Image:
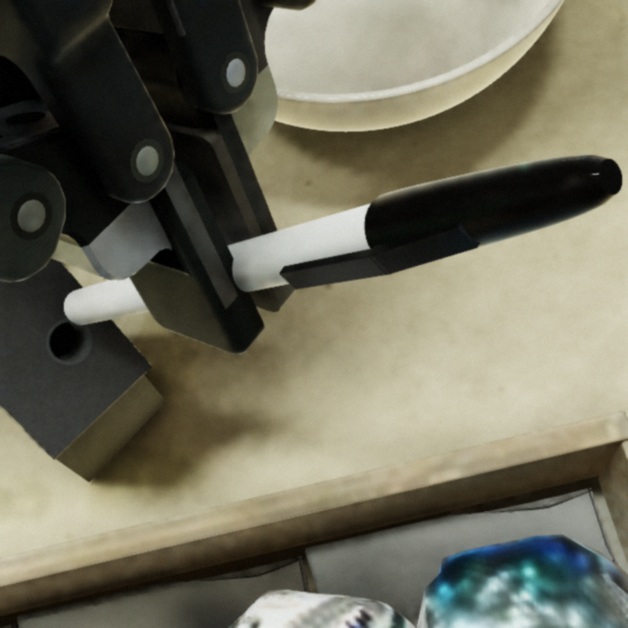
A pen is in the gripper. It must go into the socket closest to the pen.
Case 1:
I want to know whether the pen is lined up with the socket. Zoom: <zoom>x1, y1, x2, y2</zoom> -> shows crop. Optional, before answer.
<zoom>30, 230, 200, 400</zoom>
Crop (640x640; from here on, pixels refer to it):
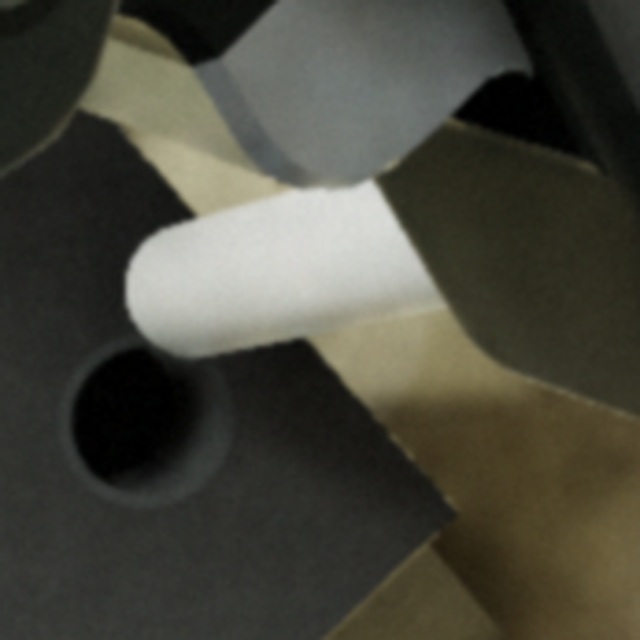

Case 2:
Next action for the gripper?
Tilt the pen's rear end 6° left and 8° down in the image, pivoting on its leading end. Shift the pen 0.8 cm down in the image. Then guide it straight in.
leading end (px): [183, 292]
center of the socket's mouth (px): [147, 420]
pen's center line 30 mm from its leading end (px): [381, 243]
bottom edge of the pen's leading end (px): [187, 359]
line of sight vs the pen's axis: 21°
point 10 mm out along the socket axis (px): [189, 434]
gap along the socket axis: 0.7 cm
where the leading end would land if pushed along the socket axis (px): [152, 286]
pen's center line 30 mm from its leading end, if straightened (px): [331, 322]
